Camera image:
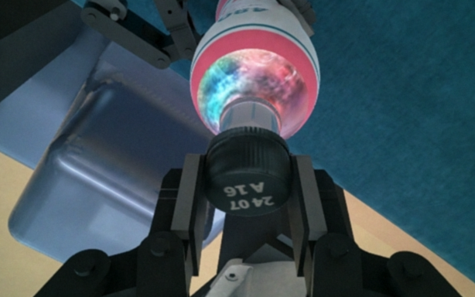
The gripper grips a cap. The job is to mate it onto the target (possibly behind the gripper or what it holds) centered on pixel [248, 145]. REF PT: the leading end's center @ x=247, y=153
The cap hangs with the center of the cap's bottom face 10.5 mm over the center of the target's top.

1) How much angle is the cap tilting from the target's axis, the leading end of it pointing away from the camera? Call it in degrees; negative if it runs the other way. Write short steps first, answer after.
If it were straight, the cap would be seen about 35° from end-on
It's seen about 52° from end-on
Its rear end leans 52 - 35 = 17° farther from the camera, so its leading end points closer to the camera
Final answer: -17
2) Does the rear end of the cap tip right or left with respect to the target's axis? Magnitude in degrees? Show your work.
Leading end at x=247, y=153
10 mm back along its center line: x=247, y=175
If it were straight, that would be at x=246, y=169
The difference has a component of 2.4 px right
At about 2.82 px/mm, that's 2.4 / 2.82 = 0.9 mm
Its rear end leans asin(0.9 / 10) = 5° that way, so its leading end points left
Final answer: 5 degrees right
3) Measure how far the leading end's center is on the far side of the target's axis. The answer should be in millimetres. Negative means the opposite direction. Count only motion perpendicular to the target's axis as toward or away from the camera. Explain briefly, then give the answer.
Leading end at x=247, y=153, target at x=248, y=145
Gap along the axis ≈ 10.5 mm
Pushed straight on, it lands at x=249, y=138
Its miss has a component of 7.1 px closer to the camera
Scale that way ≈ 2.11 px/mm
Offset = 7.1 / 2.11 = 3.4 mm
Final answer: -3.4
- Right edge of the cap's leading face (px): x=289, y=155
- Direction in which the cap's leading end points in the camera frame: [0.00, -0.78, 0.63]
